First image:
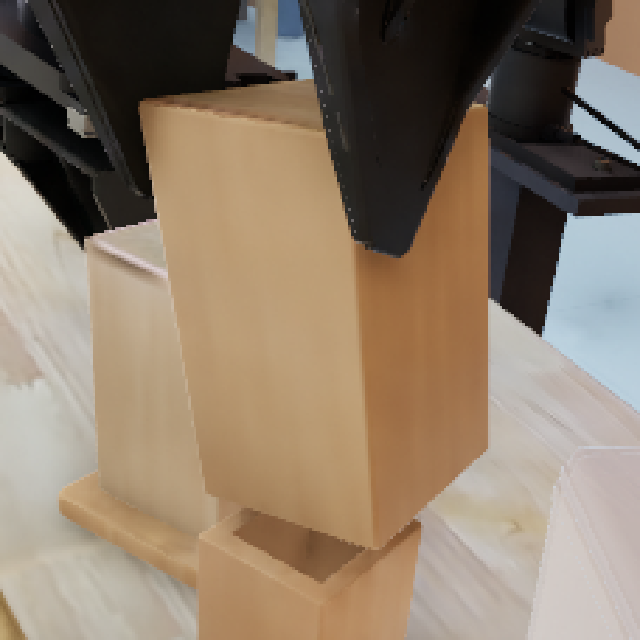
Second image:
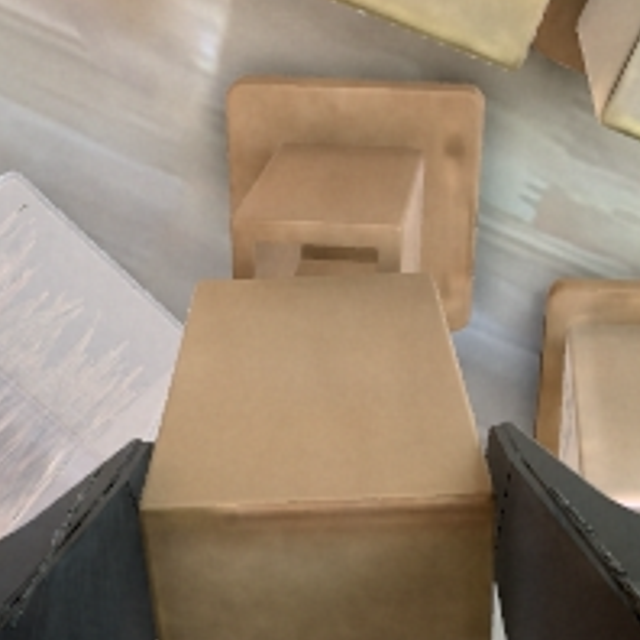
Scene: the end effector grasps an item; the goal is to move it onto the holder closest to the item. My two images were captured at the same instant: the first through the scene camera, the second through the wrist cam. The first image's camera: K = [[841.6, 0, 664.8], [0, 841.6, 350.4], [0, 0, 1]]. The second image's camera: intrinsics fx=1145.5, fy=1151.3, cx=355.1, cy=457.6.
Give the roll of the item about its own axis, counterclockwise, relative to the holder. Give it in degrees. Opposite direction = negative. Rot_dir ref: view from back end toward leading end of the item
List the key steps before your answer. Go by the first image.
Across its leading end, its midline runs from (277, 444) to (441, 493)
Matched to the holder, that would run from (281, 442) to (438, 496)
So it's rolled about 3° counterclockwise
So: 3
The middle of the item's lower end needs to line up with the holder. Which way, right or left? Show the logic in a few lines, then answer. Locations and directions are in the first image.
Leading end at (357, 468), holder at (316, 528)
Gap along the axis ≈ 7.0 mm
Pushed straight on, it lands at (354, 493)
Its miss has a component of 34.1 px right
Scale that way ≈ 4.99 px/mm
Offset = 34.1 / 4.99 = 6.8 mm
So: left
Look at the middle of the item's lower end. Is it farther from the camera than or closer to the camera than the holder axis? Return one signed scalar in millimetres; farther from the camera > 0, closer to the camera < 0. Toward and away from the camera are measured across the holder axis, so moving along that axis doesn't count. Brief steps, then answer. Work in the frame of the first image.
The first image: leading end at (357, 468), holder at (316, 528)
The second image: leading end at (320, 385), holder at (315, 302)
Let g be the gap along the axis, d the offset away from the first image's camera, and s the offset to the right in the first image
s ≈ 6.8 mm
In the first image it looks 12.8 mm out along the axis: 0.75 g + 0.66 d - 0.02 s = 12.8
In the second image it looks 6.4 mm across the axis (right is positive): 0.85 d - 0.52 s = 6.4
Solving: g = 7.0 mm, d = 11.7 mm
So: 11.7
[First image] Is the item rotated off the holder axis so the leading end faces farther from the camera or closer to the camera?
closer
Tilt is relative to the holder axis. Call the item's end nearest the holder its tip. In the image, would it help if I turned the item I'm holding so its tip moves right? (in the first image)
No
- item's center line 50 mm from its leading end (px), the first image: (339, 250)
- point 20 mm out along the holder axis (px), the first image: (323, 450)
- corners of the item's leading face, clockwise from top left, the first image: (200, 494), (340, 404), (492, 446), (377, 552)
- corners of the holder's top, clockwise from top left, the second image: (227, 216), (404, 225), (398, 384), (235, 373)
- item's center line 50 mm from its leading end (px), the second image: (324, 528)
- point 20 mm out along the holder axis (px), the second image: (297, 347)
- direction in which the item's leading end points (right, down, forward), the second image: [-0.04, -0.47, 0.88]
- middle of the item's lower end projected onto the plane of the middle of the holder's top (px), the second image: (325, 369)
